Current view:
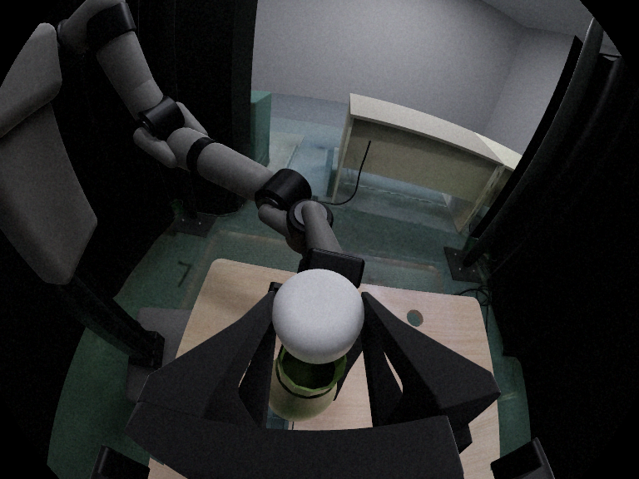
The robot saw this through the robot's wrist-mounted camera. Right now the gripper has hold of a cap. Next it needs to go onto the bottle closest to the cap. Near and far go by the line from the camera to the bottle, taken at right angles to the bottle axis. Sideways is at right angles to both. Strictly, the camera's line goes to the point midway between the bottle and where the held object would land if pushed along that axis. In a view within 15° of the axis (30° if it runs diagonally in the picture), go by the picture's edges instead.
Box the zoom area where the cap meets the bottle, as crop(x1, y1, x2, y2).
crop(190, 220, 390, 420)
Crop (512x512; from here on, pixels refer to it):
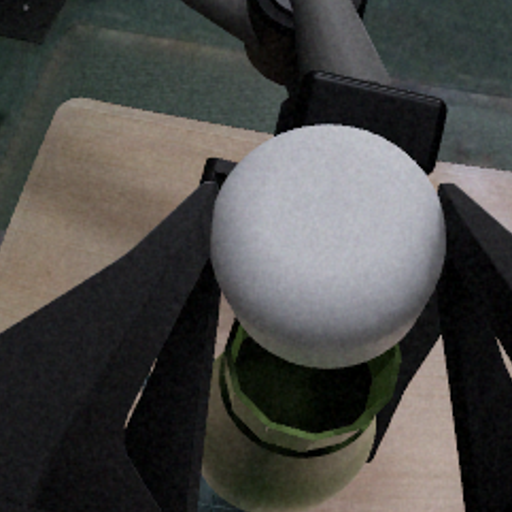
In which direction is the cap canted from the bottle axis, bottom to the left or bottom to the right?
right
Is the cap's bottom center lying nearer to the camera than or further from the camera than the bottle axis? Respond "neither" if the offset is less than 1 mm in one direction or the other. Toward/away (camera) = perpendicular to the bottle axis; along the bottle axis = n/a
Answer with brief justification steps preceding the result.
Bottom at (327, 267), bottle at (314, 354)
Gap along the axis ≈ 8.8 mm
Pushed straight on, it lands at (321, 281)
Its miss has a component of 69.4 px further from the camera
Scale that way ≈ 4.31 px/mm
Offset = 69.4 / 4.31 = 16.1 mm
So: further
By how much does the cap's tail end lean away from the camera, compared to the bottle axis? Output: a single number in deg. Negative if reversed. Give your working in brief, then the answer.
If it were straight, the cap would be seen about 24° from end-on
It's seen about 18° from end-on
Its tail end leans 24 - 18 = 6° nearer to the camera, so its bottom points further from the camera
So: -6
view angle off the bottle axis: 16°
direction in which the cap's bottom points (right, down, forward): [-0.02, 0.61, 0.79]
